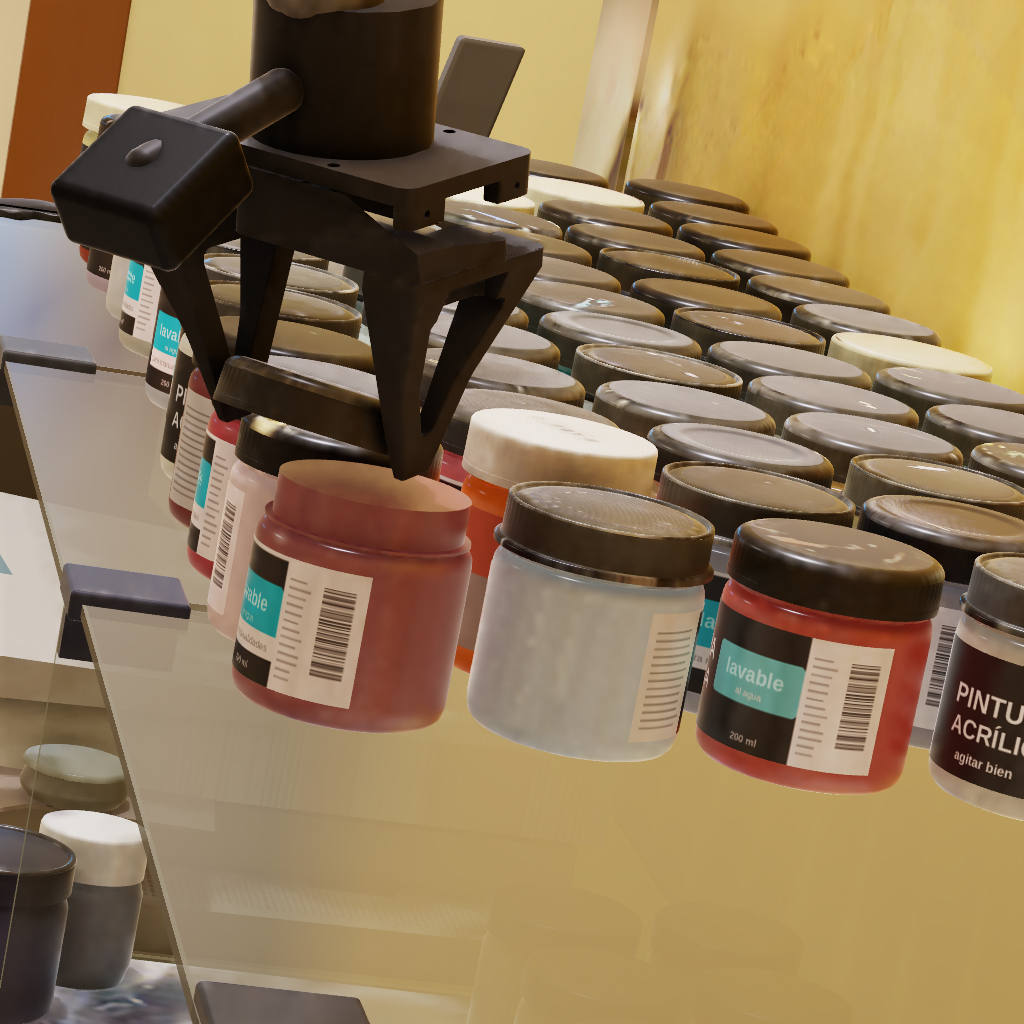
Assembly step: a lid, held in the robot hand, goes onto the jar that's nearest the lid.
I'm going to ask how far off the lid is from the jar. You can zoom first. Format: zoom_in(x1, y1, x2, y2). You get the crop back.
zoom_in(100, 120, 720, 740)
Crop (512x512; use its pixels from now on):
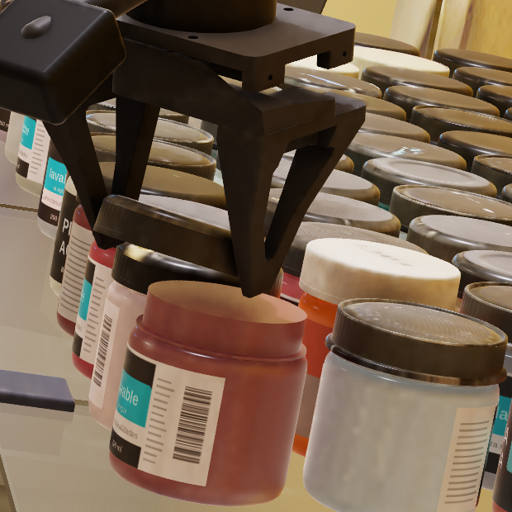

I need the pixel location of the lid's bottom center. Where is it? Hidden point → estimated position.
(180, 257)

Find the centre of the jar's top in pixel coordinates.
(227, 301)

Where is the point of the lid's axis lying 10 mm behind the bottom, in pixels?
(188, 232)

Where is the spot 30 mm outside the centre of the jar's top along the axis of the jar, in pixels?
(241, 224)

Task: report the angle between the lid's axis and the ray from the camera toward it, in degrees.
88.7

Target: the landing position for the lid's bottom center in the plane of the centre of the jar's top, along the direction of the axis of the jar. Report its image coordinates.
(174, 289)

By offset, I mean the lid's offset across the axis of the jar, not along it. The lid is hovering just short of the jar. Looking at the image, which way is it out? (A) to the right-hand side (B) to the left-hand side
B

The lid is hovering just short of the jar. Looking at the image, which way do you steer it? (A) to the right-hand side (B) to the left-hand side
A

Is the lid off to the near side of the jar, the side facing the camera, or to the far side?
far

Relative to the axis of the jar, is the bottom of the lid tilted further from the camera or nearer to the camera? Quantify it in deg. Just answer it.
9.8° nearer

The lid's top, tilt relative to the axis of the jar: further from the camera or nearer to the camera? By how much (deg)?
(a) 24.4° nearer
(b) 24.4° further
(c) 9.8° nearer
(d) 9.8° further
d
